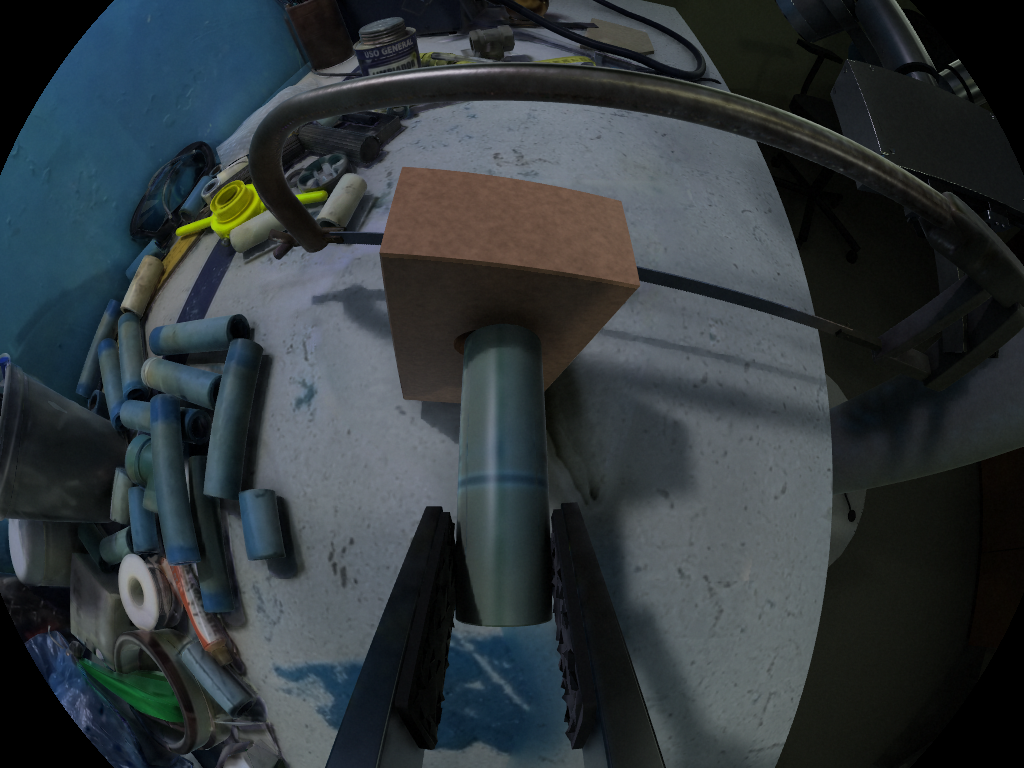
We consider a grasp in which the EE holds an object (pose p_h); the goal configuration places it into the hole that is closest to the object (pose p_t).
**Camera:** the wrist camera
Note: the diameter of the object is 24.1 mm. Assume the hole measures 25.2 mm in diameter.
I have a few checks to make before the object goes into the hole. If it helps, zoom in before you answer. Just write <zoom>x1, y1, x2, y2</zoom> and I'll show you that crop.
<zoom>310, 160, 750, 600</zoom>
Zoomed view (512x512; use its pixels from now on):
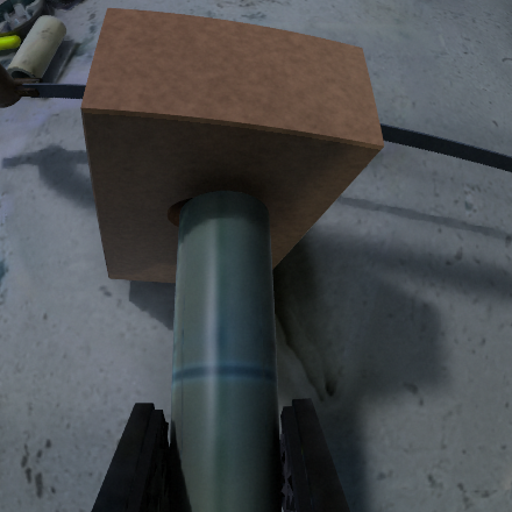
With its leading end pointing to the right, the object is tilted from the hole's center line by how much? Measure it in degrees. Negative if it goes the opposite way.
0
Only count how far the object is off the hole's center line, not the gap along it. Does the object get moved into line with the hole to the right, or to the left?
left
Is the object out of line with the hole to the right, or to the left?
right
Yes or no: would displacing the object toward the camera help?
No
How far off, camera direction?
9.8 mm too close to the camera.
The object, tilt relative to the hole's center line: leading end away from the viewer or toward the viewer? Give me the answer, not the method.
away
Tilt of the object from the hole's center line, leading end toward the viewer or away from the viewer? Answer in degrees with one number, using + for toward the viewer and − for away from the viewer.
-8
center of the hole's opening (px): [209, 216]
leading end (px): [224, 216]
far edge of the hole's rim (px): [209, 233]
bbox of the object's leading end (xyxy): [180, 189, 269, 238]
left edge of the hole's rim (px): [166, 216]
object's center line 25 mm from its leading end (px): [224, 302]
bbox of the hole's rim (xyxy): [167, 196, 252, 233]
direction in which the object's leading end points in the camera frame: [-0.01, -0.89, 0.46]
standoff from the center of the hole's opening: 4.4 mm
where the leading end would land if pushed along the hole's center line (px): [224, 201]
